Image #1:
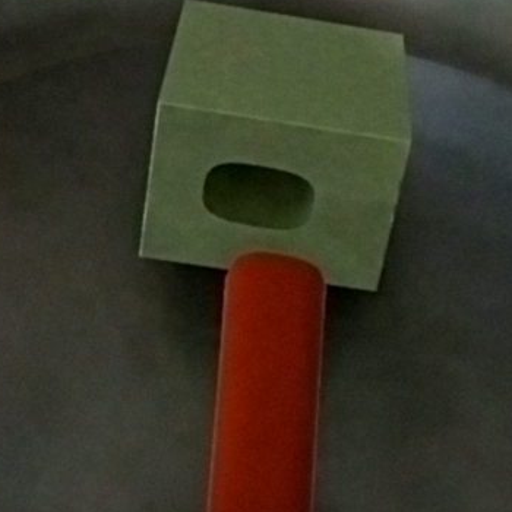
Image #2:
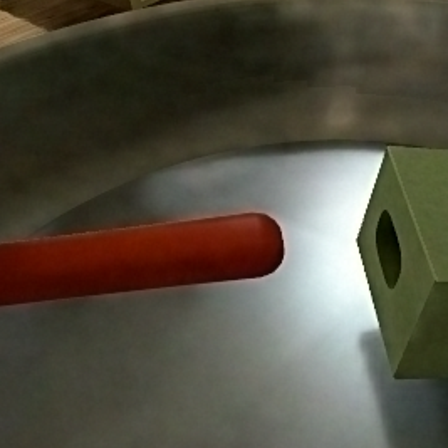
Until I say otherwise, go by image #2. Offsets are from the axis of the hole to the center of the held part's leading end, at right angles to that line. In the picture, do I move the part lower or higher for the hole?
Move it lower in the picture.
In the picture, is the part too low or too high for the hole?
It's too high in the picture.
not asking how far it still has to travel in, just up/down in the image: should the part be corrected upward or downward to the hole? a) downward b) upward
a
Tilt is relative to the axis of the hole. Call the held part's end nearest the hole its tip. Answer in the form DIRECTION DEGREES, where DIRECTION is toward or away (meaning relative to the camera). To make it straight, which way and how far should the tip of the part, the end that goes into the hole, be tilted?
away 7
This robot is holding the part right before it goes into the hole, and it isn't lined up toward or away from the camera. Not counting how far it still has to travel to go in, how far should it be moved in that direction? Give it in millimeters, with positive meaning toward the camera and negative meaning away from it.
-6.8 mm
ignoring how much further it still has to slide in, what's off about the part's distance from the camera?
it's too close
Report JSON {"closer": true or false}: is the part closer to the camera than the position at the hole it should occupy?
{"closer": true}
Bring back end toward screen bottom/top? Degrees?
Toward screen top, 8°
